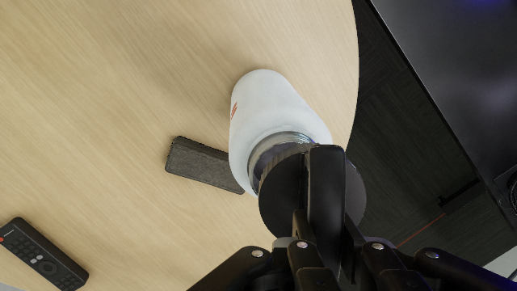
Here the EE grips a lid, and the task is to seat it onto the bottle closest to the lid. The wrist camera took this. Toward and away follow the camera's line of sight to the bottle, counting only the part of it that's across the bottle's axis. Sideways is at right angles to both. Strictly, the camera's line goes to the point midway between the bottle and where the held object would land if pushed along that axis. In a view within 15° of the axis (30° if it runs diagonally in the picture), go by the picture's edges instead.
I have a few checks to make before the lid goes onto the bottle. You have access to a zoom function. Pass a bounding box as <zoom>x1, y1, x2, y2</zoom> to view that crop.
<zoom>190, 51, 430, 291</zoom>
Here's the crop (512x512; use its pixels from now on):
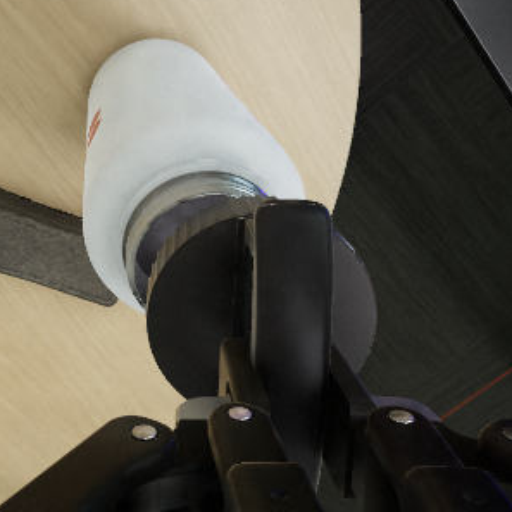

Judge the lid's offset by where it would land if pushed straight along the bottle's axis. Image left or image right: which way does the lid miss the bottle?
Image right

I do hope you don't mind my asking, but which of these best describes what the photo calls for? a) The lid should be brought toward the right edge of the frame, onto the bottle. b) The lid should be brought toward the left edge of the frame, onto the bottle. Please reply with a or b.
b

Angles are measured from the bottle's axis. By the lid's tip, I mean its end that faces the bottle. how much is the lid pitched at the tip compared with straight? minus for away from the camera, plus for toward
-8°

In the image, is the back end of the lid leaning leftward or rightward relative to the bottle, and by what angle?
Leftward, 2°

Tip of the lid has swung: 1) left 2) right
2

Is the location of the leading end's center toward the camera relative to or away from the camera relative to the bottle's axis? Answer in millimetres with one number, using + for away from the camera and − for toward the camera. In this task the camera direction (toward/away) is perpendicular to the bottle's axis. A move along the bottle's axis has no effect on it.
+5

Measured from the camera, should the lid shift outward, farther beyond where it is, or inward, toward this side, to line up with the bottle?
Inward

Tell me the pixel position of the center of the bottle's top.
(210, 267)

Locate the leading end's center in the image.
(251, 294)

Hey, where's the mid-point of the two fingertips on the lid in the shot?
(273, 372)

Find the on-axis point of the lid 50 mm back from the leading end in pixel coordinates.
(278, 376)

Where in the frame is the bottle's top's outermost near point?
(182, 197)

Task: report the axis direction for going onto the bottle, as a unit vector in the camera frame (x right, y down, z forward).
[-0.07, -0.39, 0.92]

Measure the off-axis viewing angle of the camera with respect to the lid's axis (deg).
25°

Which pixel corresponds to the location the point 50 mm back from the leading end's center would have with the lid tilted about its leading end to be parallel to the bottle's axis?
(295, 396)

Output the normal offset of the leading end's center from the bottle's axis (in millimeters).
11 mm

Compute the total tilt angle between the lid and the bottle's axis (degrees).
9°
